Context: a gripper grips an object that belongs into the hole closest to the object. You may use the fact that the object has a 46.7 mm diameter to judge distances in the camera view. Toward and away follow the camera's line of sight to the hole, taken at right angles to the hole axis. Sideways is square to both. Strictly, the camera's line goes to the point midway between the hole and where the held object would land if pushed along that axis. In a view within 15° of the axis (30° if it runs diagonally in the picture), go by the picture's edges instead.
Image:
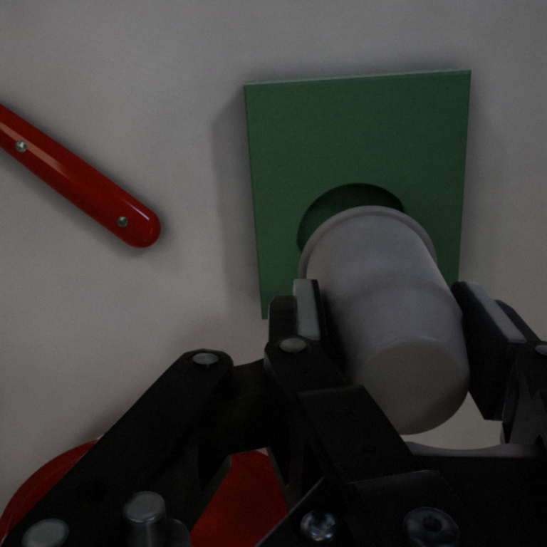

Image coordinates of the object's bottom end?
(366, 269)

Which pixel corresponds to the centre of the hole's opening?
(355, 240)

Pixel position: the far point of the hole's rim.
(375, 289)

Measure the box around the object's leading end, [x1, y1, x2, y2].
[298, 204, 434, 329]

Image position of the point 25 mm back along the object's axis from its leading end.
(378, 301)

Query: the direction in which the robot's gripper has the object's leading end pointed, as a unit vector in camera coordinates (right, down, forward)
[0.01, -0.39, 0.92]

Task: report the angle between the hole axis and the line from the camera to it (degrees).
21 degrees

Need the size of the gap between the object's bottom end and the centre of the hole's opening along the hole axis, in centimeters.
4.92 cm

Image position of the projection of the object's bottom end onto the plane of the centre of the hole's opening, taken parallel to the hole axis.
(348, 225)

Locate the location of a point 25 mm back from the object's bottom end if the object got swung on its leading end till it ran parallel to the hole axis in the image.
(379, 300)

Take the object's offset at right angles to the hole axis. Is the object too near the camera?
Yes

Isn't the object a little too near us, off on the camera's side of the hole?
Yes

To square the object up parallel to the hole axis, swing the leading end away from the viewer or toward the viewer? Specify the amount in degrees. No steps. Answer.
0 degrees

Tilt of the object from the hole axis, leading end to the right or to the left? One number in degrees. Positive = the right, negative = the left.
1
